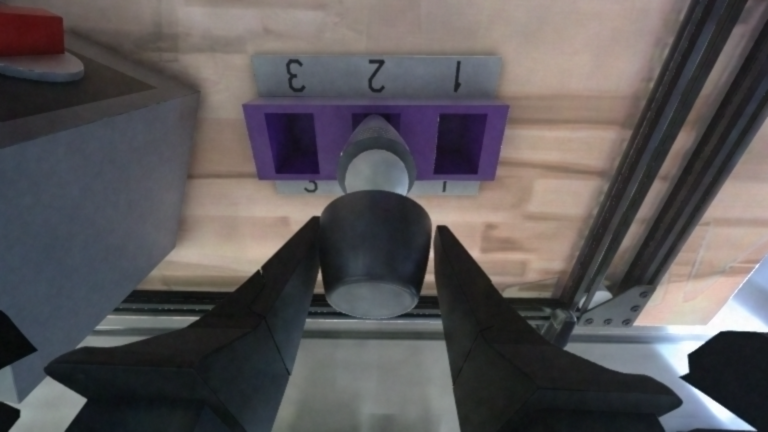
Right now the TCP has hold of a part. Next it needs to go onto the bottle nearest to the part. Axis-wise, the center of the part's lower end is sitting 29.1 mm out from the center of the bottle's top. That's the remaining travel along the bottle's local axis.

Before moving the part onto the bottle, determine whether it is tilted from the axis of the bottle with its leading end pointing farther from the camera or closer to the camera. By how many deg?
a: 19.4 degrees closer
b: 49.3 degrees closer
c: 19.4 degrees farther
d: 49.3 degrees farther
a
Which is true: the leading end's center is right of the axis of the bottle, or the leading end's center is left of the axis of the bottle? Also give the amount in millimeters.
right, 0.2 mm
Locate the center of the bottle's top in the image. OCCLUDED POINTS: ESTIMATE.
(376, 196)
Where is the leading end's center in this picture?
(375, 228)
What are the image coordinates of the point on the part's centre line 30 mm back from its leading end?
(371, 298)
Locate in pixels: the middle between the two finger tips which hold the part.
(375, 232)
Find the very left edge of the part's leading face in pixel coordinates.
(319, 225)
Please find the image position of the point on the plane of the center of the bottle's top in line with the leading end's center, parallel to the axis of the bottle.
(376, 196)
